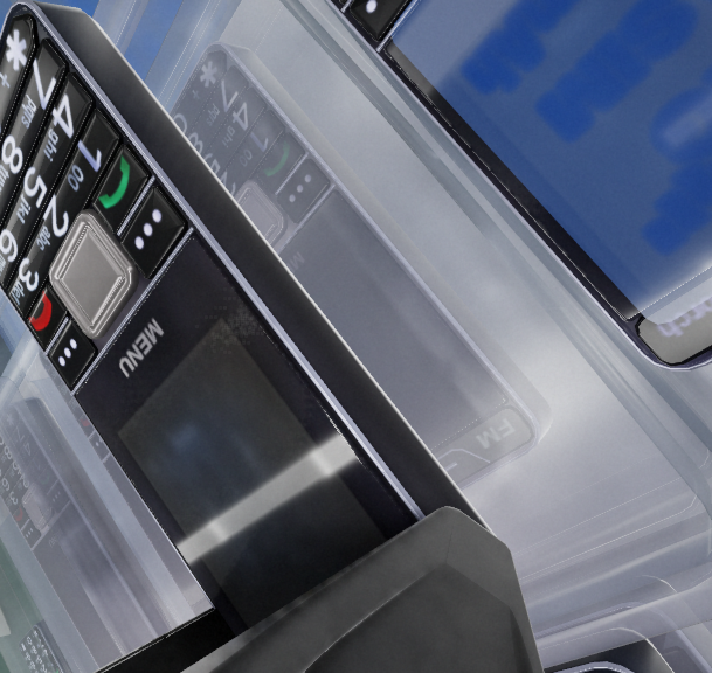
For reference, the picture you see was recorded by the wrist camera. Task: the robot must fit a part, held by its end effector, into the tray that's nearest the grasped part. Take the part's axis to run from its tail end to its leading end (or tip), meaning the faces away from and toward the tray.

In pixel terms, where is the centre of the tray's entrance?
(279, 316)
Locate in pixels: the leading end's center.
(210, 342)
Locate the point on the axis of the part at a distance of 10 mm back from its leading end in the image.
(172, 359)
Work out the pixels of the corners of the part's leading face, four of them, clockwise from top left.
(89, 5), (529, 569), (319, 645), (9, 199)
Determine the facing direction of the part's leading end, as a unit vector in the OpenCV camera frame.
[0.59, -0.28, 0.76]
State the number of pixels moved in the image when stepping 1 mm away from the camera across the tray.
3.8
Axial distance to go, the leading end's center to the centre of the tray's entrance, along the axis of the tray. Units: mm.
17.6 mm
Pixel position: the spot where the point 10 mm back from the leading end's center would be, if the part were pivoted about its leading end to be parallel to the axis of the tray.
(170, 355)
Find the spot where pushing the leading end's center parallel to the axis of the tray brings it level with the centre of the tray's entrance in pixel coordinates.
(269, 323)
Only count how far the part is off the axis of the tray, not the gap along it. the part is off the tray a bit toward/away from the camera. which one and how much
away, 3.2 mm
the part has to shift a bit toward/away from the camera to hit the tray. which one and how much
toward, 3.2 mm
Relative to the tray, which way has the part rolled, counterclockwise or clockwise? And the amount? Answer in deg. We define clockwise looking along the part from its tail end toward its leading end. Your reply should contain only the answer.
Clockwise, 2°
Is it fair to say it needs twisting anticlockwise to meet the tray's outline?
Yes
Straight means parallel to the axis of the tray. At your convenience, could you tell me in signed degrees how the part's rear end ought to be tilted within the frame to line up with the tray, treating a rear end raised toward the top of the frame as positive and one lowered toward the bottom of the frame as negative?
+4°
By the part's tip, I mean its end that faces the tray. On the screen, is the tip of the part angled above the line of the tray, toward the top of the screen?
Yes
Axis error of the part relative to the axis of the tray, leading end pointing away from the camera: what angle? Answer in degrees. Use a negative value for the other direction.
1
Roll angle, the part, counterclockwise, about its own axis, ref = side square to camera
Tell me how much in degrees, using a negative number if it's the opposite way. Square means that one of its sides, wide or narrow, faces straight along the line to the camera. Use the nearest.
17
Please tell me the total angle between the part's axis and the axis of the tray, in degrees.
4°
